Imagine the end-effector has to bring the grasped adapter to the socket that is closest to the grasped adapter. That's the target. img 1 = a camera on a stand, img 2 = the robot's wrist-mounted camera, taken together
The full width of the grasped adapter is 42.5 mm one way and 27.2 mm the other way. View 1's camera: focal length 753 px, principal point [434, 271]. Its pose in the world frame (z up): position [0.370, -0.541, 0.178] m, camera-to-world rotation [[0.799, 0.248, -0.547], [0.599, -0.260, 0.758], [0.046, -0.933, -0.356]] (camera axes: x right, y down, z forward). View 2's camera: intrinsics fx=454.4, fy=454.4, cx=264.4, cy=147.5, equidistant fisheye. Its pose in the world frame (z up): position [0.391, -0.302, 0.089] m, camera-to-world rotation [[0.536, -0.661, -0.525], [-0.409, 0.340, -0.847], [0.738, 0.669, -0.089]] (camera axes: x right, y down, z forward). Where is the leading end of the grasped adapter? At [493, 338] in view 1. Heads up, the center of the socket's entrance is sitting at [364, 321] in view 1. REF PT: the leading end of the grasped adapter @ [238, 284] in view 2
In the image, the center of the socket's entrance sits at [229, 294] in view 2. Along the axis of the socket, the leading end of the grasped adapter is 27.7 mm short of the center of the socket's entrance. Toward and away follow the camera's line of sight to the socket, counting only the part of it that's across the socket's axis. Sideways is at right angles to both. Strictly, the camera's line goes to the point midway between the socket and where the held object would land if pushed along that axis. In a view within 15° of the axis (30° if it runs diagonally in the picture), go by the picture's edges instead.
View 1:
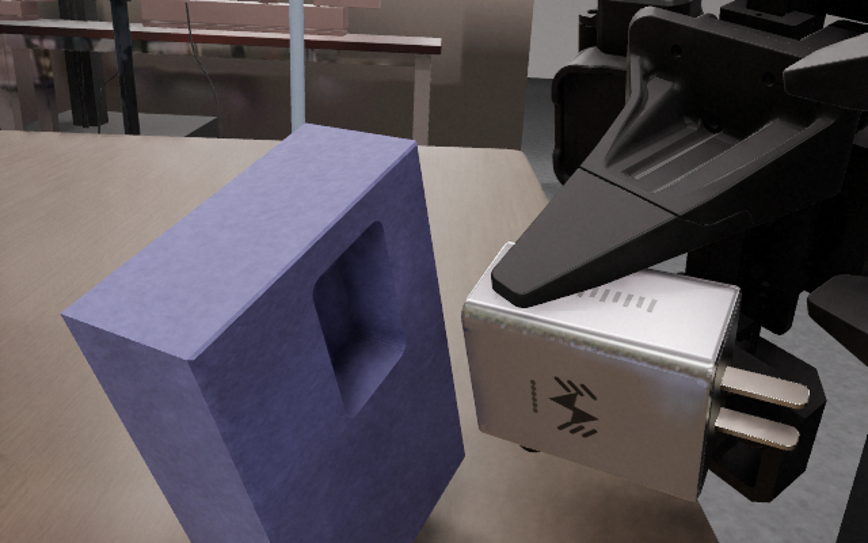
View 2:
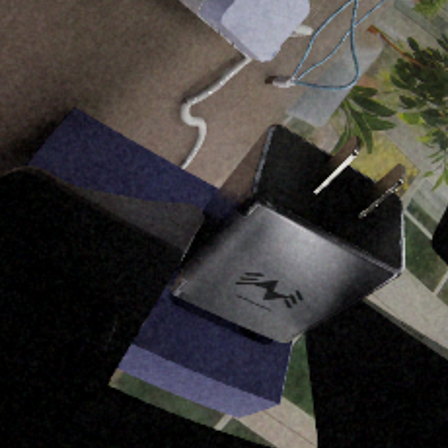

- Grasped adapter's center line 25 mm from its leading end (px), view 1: [594, 365]
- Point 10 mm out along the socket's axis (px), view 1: [400, 332]
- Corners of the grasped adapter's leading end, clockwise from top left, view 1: [509, 234], [522, 362], [478, 437], [457, 307]
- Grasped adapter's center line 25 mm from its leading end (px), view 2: [279, 249]
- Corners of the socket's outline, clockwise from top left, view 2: [189, 240], [284, 287], [271, 348], [165, 300]
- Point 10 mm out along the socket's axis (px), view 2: [241, 283]
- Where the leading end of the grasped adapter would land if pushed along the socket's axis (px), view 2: [204, 314]
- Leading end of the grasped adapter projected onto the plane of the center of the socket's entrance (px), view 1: [395, 310]
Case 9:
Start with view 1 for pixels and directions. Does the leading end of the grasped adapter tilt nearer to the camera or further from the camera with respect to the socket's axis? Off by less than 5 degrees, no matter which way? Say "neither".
neither
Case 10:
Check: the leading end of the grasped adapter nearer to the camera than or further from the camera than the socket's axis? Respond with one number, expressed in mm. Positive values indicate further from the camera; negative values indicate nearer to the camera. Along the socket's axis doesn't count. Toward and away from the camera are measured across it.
13.2
